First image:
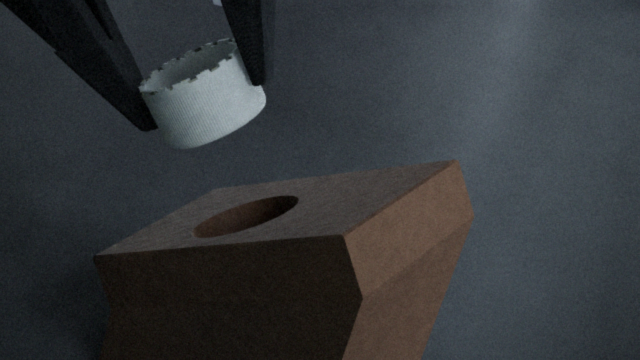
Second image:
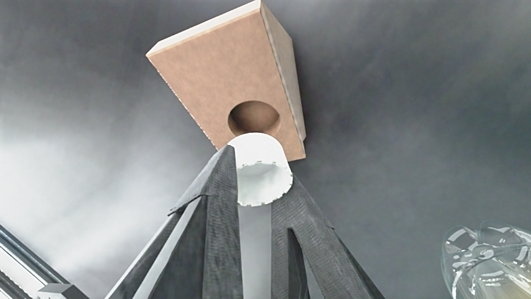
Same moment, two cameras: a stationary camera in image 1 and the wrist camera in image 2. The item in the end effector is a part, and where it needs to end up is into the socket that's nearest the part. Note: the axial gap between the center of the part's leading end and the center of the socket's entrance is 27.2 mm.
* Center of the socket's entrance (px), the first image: (245,216)
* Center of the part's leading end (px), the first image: (218,123)
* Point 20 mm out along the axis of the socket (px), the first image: (222,148)
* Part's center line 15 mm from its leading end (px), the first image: (194,75)
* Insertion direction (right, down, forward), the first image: [0.29, 0.93, 0.21]
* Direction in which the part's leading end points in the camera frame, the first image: [0.40, 0.85, 0.34]
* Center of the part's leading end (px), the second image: (252,155)
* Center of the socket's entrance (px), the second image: (254,123)
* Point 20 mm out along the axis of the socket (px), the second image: (253,148)
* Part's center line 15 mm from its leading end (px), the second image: (256,180)
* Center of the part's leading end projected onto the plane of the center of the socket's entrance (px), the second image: (254,120)
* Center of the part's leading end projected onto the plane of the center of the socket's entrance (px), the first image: (248,216)
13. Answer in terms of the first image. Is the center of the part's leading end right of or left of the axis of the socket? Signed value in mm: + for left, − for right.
-0.9
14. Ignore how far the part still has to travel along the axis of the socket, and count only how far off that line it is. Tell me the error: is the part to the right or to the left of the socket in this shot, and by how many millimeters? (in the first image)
To the right, 0.9 millimeters
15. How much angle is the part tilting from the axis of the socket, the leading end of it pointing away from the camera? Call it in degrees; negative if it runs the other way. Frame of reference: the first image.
+7
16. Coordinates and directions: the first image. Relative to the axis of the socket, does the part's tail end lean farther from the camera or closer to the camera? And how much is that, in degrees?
Closer, 7 degrees
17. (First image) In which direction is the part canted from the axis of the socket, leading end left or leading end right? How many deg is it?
Right, 8 degrees
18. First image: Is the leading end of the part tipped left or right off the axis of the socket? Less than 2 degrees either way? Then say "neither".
Right
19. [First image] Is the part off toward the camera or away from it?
toward
